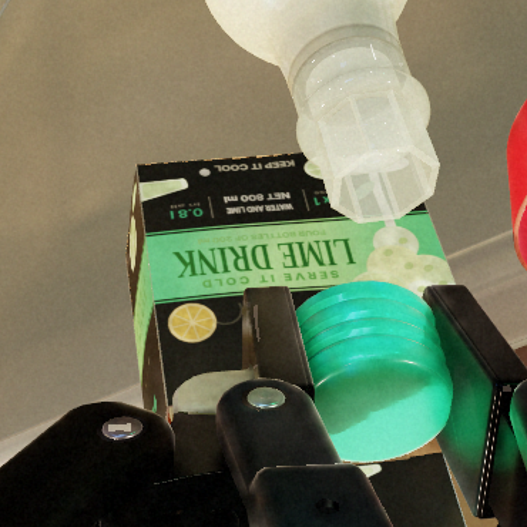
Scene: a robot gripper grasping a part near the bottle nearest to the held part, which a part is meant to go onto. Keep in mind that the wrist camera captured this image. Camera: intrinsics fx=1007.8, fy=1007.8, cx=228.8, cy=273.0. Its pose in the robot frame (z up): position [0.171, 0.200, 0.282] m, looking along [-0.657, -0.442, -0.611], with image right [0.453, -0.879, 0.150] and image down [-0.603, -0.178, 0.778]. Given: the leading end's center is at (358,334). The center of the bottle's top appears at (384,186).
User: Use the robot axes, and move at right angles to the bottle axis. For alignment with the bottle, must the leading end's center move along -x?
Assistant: no
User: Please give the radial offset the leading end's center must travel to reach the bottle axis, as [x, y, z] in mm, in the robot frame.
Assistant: [10.5, -6.1, 0.0]
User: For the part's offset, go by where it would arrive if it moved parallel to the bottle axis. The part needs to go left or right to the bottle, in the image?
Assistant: Right
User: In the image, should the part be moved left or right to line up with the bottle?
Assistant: Right
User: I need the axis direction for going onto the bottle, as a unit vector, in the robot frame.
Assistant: [0.00, 0.00, -1.00]
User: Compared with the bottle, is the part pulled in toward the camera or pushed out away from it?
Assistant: Pushed out
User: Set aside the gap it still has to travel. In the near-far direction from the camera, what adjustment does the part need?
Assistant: Move it nearer the camera.
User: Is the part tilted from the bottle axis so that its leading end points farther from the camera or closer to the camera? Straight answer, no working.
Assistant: farther
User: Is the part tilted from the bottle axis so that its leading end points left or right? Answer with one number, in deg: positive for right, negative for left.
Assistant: +3.1
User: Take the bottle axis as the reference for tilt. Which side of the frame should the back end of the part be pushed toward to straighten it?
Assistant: Right
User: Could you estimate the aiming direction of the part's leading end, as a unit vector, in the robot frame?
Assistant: [-0.11, -0.18, -0.98]
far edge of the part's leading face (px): (374,383)
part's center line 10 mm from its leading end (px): (366,379)
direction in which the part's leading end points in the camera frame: [-0.04, -0.67, 0.75]
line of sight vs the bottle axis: 49.8 degrees
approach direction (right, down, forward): [-0.15, -0.78, 0.61]
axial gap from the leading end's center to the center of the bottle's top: 26.3 mm
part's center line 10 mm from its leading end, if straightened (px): (372,385)
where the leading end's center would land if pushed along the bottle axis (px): (325,216)
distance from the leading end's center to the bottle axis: 12.1 mm
